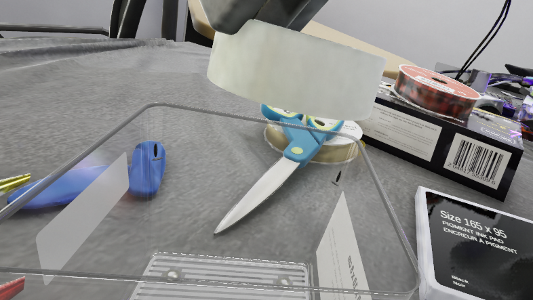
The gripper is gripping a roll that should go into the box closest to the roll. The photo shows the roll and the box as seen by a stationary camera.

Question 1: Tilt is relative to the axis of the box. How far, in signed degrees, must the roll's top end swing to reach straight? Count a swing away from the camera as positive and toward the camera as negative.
-6°
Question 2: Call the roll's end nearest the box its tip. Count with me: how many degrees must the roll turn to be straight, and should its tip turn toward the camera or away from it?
6 degrees, away from the camera.
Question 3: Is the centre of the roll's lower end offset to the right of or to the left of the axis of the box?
Right
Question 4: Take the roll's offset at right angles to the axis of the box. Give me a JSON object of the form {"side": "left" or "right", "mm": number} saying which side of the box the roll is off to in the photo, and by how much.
{"side": "right", "mm": 9.0}
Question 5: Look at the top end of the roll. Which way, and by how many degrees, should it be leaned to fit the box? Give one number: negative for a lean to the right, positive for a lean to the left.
+3°
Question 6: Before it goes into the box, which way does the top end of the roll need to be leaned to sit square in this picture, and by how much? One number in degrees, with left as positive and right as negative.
3°
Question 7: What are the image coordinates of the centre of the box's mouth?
(249, 168)
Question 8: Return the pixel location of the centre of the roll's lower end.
(292, 93)
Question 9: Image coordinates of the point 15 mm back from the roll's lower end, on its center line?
(303, 49)
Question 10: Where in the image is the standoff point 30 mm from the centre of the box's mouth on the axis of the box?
(264, 85)
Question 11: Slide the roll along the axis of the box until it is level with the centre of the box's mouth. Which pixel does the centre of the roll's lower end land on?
(275, 171)
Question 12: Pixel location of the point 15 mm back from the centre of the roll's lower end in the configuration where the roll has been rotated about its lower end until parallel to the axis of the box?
(301, 49)
